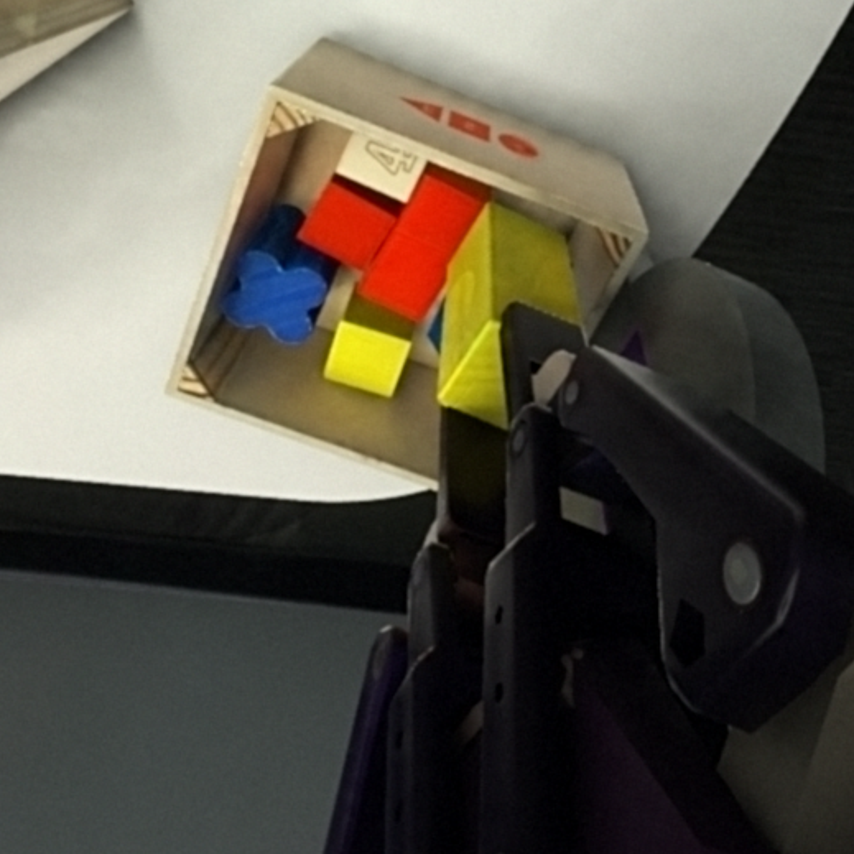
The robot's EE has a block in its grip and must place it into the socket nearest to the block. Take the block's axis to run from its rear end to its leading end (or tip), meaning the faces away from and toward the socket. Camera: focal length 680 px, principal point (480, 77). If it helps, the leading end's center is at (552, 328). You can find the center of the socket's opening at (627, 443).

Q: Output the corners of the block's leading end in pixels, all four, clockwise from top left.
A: (566, 235), (593, 367), (533, 445), (522, 300)
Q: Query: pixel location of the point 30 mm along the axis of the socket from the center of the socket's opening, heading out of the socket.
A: (534, 405)
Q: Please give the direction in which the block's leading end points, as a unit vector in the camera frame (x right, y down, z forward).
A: [0.88, 0.45, 0.16]
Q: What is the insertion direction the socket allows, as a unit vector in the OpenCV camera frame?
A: [0.90, 0.42, 0.10]
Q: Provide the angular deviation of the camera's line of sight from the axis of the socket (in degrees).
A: 63.5°
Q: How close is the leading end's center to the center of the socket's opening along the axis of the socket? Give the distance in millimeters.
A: 32.7 mm
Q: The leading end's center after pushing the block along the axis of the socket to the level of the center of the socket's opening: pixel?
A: (650, 370)
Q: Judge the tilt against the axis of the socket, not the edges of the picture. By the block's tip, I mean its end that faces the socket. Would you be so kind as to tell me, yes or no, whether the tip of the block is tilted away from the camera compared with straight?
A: Yes
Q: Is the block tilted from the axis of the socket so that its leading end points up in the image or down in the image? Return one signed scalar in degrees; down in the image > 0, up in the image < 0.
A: 1.3
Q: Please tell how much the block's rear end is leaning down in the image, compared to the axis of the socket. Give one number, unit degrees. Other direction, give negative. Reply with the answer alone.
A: -1.3
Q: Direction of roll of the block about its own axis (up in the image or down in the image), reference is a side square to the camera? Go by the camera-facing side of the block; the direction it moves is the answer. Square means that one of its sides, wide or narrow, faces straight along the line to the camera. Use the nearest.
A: down
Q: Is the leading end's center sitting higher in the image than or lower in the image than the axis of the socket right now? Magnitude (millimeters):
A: higher, 21.2 mm
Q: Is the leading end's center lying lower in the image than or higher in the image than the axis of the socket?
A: higher
